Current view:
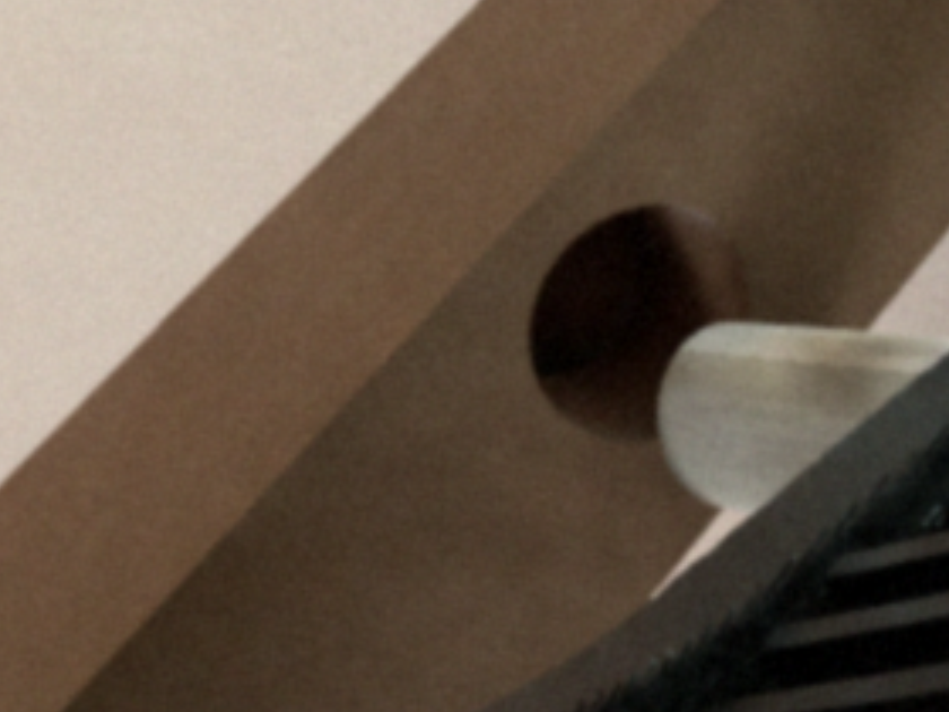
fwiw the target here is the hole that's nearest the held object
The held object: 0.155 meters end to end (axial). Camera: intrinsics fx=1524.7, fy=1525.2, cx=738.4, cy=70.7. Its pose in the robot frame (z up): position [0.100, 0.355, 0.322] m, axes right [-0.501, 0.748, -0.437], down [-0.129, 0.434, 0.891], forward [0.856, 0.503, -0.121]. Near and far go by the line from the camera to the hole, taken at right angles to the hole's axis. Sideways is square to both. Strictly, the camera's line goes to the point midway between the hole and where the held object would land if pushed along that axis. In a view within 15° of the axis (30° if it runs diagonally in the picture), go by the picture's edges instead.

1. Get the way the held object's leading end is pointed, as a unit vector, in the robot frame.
[0.97, 0.01, 0.25]
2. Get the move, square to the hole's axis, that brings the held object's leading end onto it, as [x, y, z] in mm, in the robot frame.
[-0.6, -8.8, -3.7]
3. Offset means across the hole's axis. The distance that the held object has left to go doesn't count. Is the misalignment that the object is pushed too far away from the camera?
Yes
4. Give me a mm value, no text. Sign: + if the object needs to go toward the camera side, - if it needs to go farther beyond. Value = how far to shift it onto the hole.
9.2
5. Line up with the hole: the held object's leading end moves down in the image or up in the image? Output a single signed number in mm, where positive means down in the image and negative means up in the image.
-2.7
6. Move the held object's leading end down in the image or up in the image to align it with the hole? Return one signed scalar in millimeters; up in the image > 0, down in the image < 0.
2.7
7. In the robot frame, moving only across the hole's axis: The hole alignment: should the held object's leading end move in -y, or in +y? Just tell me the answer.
-y
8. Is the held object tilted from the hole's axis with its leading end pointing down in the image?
Yes
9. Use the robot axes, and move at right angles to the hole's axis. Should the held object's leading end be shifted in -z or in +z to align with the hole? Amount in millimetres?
-z, 3.7 mm
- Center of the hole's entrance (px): (644, 325)
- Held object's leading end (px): (731, 415)
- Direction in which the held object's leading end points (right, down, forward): [-0.59, 0.10, 0.80]
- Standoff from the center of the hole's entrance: 5.7 mm
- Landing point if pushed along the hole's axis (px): (698, 393)
